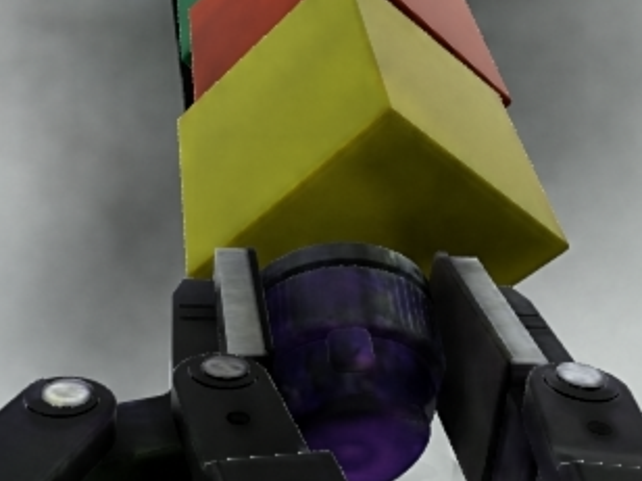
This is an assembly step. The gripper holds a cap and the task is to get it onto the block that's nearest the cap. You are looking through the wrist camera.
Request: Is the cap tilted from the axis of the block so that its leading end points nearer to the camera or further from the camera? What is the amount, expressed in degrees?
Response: Nearer, 1°
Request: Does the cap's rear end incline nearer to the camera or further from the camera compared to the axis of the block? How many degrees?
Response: Further, 1°
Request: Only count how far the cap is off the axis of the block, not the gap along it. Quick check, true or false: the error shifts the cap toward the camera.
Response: True
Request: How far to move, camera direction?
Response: 7.3 mm away from the camera.
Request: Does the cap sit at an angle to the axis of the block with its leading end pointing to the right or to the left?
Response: Right
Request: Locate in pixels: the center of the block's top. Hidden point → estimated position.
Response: x=378, y=264
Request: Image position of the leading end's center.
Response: x=335, y=307
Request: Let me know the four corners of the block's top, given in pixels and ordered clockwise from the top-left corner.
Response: x=184, y=279, x=389, y=106, x=574, y=249, x=369, y=387
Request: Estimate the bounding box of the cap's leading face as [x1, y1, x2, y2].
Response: [239, 240, 432, 367]
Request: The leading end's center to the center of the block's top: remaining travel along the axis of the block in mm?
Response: 14.6 mm
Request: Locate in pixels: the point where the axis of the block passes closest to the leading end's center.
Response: x=393, y=324
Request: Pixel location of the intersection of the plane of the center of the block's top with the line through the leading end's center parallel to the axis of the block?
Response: x=322, y=247
